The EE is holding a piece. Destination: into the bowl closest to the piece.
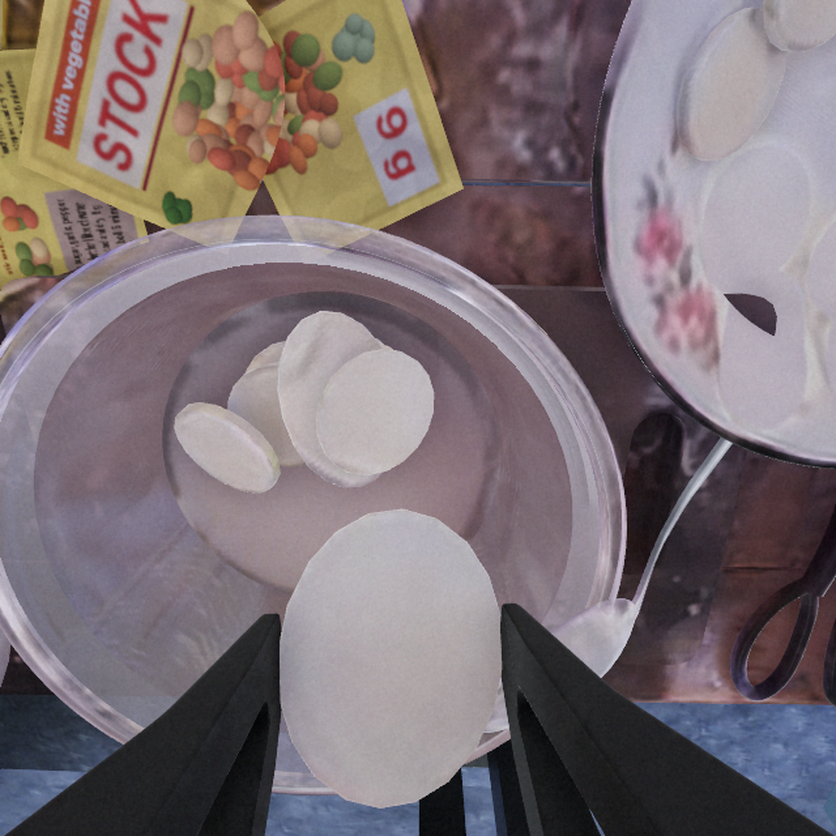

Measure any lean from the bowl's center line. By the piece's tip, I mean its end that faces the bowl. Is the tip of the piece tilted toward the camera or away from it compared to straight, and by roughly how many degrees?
Away from the camera, 27°
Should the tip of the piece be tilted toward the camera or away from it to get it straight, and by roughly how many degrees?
Toward the camera, 27°
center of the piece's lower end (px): [391, 648]
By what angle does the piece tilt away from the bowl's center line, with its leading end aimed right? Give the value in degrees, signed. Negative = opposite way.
-1
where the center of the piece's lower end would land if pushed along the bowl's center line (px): [398, 532]
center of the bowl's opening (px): [297, 564]
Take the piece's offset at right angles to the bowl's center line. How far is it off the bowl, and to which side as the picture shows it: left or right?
24.9 mm to the right
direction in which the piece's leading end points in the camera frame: [-0.12, 0.09, 0.99]
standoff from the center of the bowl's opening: 41.9 mm
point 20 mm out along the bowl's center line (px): [280, 614]
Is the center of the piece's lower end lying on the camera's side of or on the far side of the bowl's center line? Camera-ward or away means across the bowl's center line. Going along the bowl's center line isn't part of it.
camera's side
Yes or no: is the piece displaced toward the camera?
Yes
